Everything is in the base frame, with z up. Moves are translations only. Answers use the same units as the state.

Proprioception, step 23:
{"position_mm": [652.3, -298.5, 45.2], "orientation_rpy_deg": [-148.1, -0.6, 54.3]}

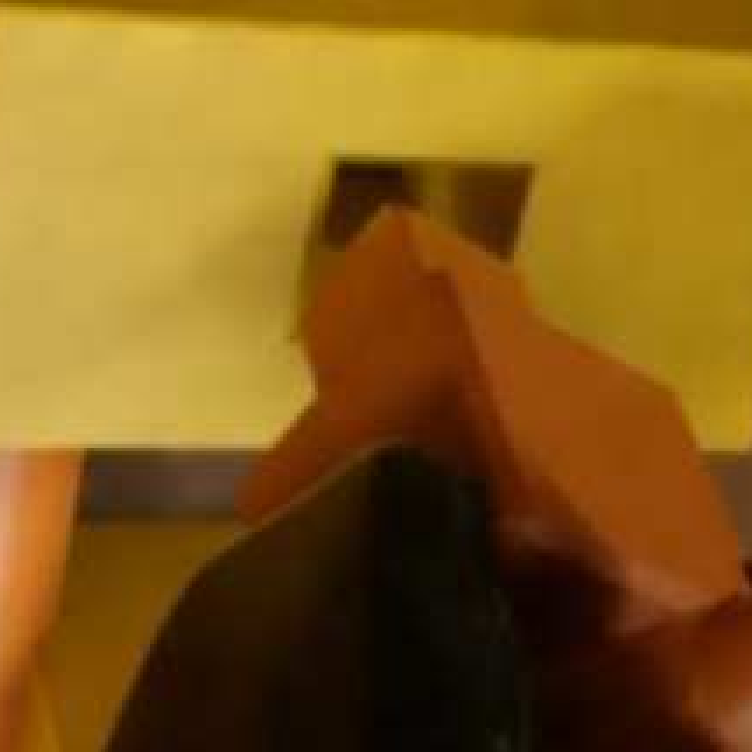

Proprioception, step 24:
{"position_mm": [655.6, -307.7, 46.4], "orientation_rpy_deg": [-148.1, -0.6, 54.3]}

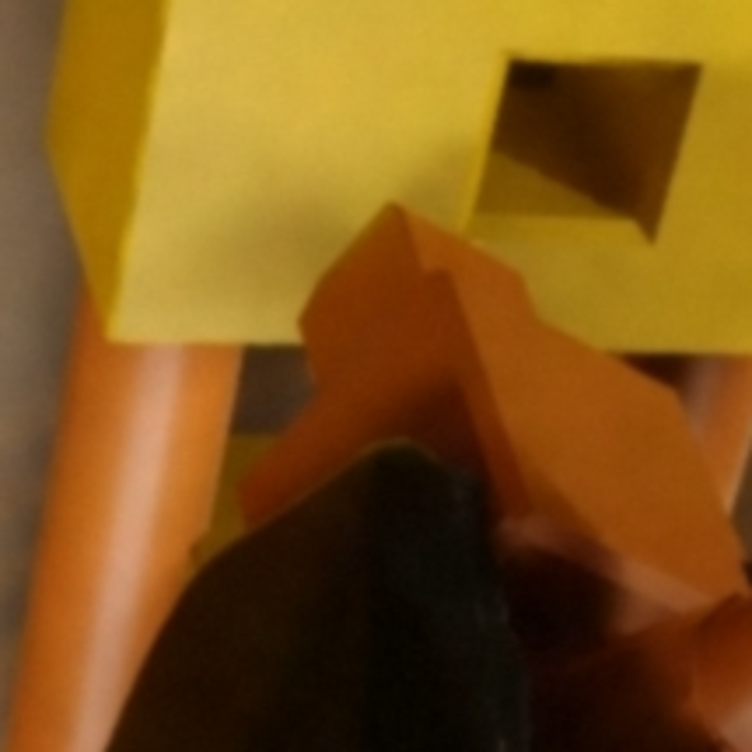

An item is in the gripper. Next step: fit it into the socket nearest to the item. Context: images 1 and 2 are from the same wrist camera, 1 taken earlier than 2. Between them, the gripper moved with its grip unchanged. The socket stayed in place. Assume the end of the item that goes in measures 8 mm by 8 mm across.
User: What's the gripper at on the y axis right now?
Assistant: -307.7 mm

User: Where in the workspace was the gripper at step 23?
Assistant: [652.3, -298.5, 45.2]

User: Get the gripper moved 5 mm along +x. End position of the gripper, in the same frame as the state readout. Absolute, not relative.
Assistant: [660.6, -307.7, 46.4]
